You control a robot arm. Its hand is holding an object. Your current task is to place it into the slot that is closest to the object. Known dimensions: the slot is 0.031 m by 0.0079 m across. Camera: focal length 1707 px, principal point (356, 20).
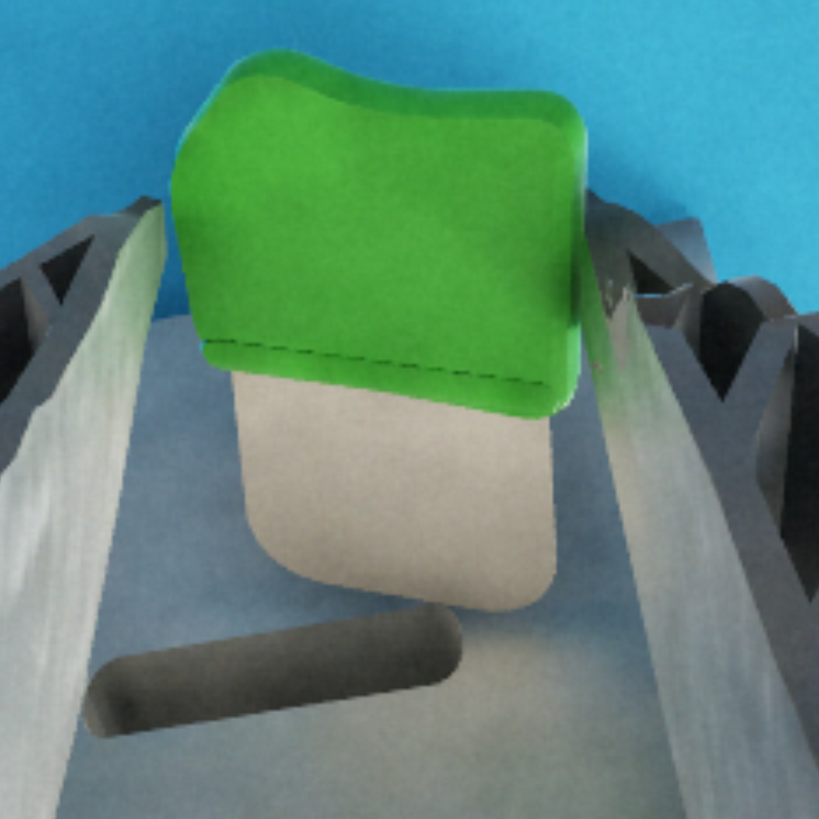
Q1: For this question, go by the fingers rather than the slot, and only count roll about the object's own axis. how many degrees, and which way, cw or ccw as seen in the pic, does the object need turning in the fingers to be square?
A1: 16° ccw

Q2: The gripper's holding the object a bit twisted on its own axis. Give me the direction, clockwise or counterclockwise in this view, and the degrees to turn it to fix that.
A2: Counterclockwise, 16°

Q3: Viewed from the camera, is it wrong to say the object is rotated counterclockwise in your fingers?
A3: Yes

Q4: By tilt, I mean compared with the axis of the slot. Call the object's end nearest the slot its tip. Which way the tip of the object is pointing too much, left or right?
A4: It points too much to the left.

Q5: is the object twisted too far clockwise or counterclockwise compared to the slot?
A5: clockwise

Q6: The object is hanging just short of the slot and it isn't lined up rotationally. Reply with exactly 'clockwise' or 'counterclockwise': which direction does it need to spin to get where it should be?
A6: counterclockwise

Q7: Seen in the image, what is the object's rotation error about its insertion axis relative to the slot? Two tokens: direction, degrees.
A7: clockwise 16

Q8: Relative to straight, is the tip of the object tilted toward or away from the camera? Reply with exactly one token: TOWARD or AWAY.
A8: AWAY

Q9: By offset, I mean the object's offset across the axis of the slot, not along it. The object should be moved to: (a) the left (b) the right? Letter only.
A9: a

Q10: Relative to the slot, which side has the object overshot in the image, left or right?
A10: Right
